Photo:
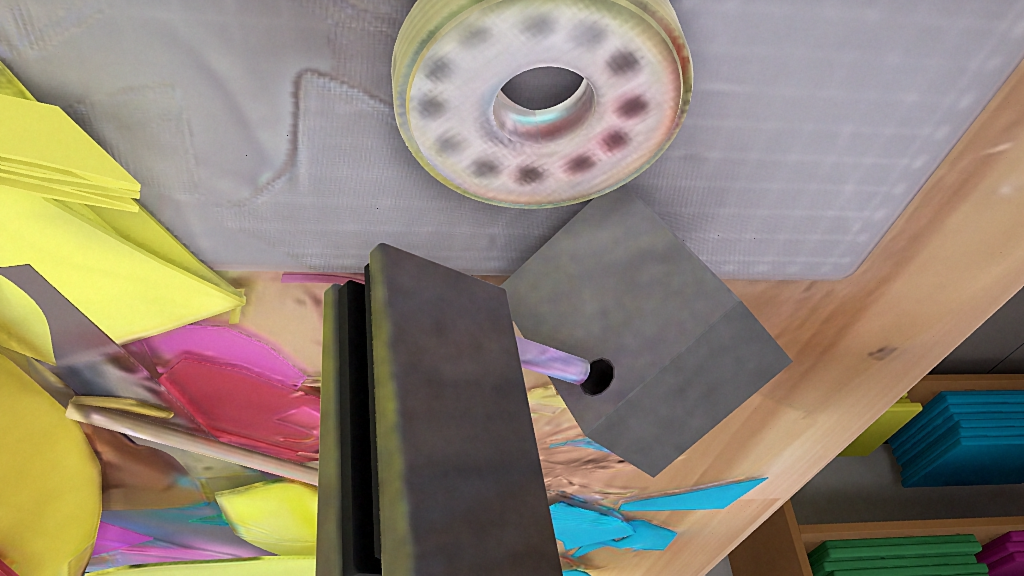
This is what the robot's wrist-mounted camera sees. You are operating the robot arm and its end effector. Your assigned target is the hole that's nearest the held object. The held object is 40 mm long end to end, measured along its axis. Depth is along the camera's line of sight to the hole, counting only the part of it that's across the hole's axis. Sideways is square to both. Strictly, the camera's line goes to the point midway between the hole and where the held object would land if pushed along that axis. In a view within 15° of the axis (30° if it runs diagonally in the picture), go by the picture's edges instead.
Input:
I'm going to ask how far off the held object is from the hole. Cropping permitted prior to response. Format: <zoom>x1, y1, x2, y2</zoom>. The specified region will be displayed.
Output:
<zoom>520, 290, 660, 430</zoom>
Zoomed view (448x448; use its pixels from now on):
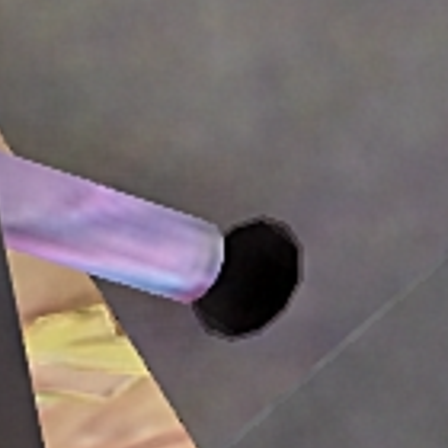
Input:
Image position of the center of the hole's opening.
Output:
[246, 278]
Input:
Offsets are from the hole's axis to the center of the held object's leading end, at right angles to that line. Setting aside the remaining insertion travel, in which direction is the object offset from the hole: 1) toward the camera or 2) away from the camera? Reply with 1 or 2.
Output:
2
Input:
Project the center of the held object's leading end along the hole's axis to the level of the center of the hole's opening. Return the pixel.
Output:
[205, 269]
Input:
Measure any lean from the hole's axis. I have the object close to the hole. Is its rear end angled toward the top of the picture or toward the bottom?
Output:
Bottom
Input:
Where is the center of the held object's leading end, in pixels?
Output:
[194, 262]
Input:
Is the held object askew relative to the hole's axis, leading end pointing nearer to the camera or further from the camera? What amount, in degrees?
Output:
Nearer, 5°
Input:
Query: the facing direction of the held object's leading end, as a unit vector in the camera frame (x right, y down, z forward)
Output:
[0.73, 0.29, 0.62]
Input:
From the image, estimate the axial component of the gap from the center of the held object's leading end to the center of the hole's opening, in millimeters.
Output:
1 mm
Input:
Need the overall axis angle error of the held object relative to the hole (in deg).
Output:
13°
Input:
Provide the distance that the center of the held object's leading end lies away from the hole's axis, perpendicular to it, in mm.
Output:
4 mm
